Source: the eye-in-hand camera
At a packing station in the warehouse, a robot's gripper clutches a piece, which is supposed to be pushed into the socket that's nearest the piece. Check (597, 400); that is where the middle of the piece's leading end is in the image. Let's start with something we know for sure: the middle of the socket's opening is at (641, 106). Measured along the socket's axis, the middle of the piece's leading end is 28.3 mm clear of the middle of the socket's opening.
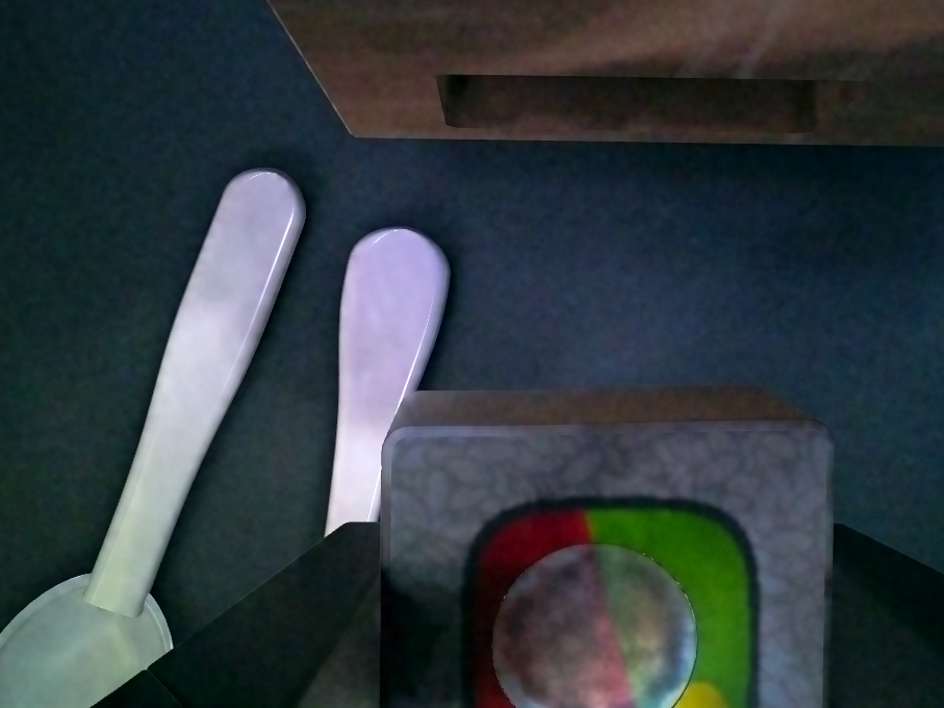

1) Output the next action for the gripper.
Swing the piece's rear end 7° closer to the camera, pivoting on its leading end. Move the piece 3.9 mm right and 7.8 mm farther from the camera. Then push it straight in.

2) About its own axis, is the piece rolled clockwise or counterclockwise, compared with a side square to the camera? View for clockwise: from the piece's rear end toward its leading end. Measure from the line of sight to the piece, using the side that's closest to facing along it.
Clockwise
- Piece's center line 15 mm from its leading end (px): (597, 565)
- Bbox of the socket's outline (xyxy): [434, 73, 879, 133]
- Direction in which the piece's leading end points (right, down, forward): [0.00, -1.00, -0.07]
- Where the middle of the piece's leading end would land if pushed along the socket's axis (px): (600, 88)
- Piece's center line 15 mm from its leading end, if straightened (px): (596, 570)
